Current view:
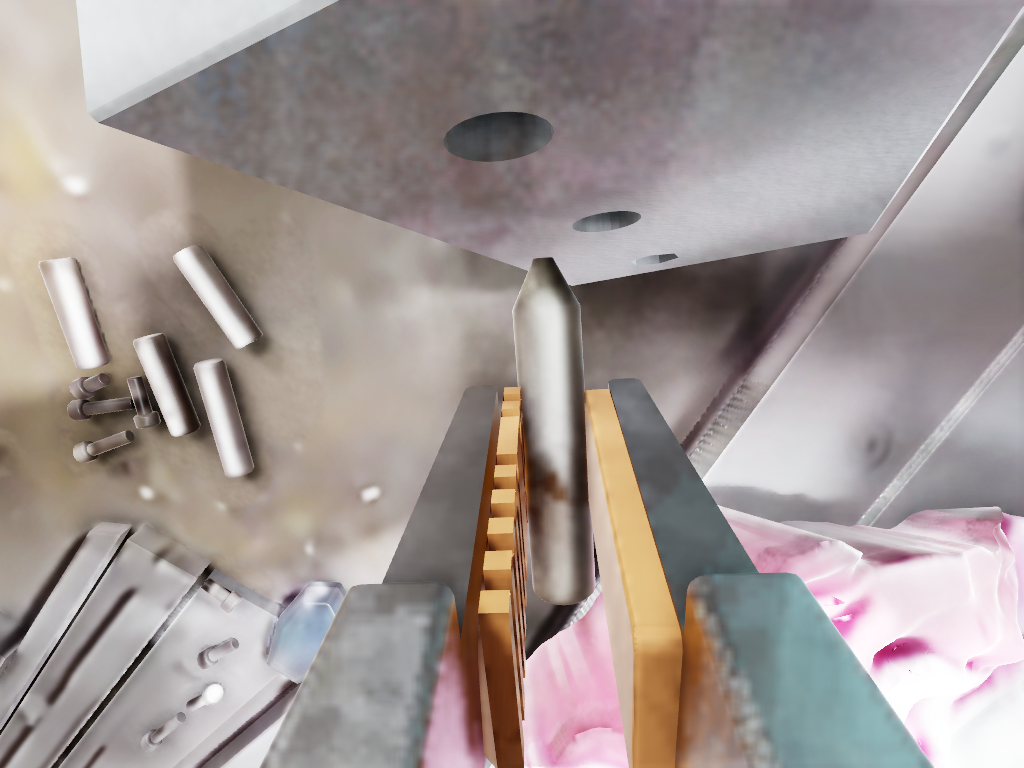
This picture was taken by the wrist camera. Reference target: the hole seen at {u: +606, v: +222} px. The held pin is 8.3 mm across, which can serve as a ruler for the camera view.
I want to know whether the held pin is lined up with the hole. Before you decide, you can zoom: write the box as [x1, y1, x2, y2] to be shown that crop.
[200, 70, 660, 530]
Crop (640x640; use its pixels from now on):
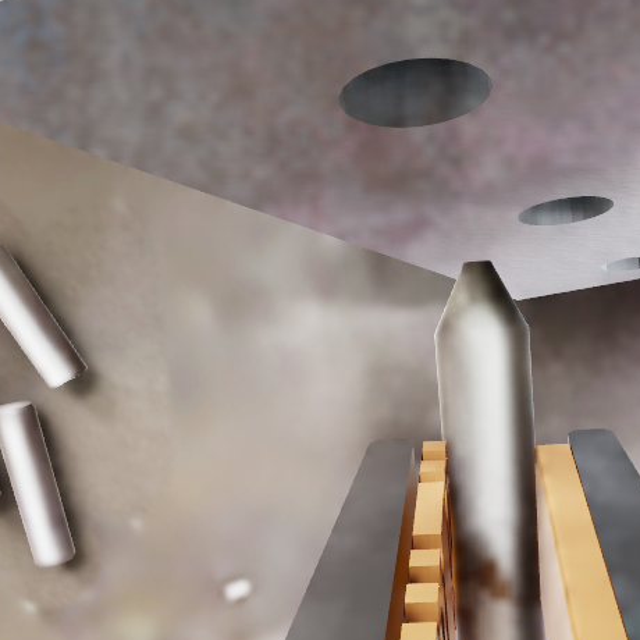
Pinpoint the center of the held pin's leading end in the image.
[477, 261]
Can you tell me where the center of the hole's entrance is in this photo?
[565, 211]
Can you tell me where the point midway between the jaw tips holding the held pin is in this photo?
[493, 512]
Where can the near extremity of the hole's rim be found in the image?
[566, 197]
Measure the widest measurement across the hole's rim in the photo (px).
98 px
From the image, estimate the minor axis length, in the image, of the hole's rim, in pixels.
26 px
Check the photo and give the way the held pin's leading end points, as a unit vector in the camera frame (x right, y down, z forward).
[-0.07, -0.98, -0.16]
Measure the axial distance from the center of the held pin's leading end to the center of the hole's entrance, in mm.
5.4 mm
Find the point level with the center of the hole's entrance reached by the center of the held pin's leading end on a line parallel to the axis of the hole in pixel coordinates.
[470, 200]
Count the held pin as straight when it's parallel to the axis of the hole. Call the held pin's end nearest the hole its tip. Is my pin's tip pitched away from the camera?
No.
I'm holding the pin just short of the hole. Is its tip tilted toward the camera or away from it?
Toward the camera.
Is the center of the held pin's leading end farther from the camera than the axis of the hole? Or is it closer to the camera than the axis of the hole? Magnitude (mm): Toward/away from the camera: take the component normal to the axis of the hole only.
Closer, 7.7 mm
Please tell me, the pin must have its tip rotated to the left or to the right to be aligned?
To the left.
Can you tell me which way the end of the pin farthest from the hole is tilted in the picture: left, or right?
Left
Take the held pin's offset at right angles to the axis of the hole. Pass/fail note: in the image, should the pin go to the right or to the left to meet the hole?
To the right
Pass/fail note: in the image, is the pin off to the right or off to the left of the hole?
Off to the left
